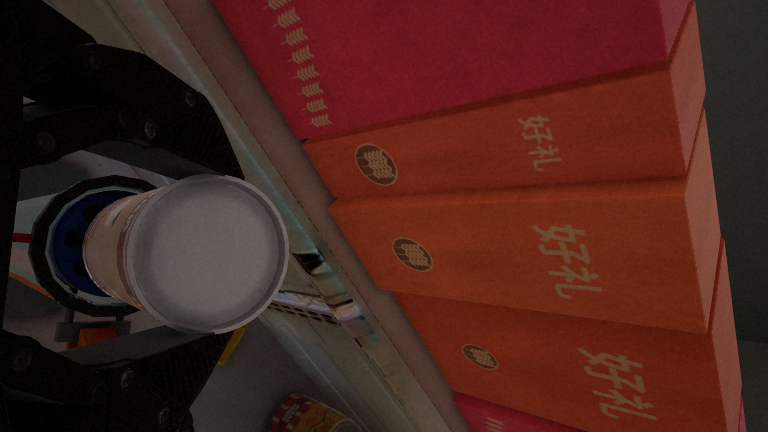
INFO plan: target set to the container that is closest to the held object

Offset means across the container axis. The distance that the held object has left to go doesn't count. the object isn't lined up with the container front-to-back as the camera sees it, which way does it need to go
forward, toward the camera
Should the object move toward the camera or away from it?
toward
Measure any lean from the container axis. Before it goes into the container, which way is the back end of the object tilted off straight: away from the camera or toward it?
The back end is tilted 5.8° toward the camera.
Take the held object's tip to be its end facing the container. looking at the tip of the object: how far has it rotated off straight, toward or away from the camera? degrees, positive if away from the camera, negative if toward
+5.8°
